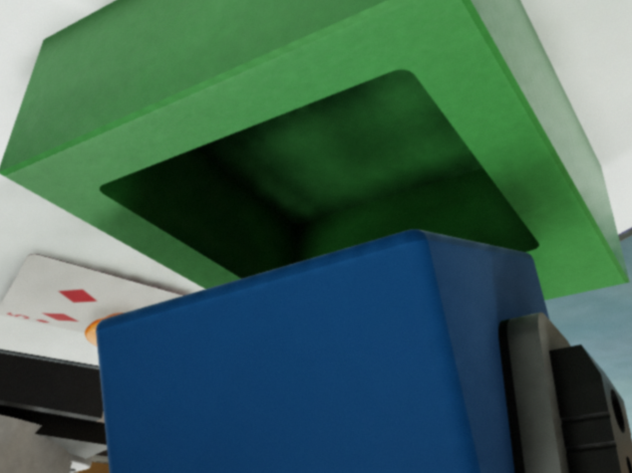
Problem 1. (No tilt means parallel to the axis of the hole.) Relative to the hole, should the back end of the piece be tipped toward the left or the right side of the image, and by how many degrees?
Toward the left side, 12 degrees

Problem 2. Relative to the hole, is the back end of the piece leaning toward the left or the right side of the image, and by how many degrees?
Toward the right side, 12 degrees

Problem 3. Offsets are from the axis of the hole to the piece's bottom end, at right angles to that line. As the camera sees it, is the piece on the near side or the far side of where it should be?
the near side

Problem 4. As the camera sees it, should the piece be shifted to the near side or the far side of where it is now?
the far side

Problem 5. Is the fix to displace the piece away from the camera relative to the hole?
Yes

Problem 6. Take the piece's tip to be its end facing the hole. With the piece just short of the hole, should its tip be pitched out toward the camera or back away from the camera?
Back away from the camera
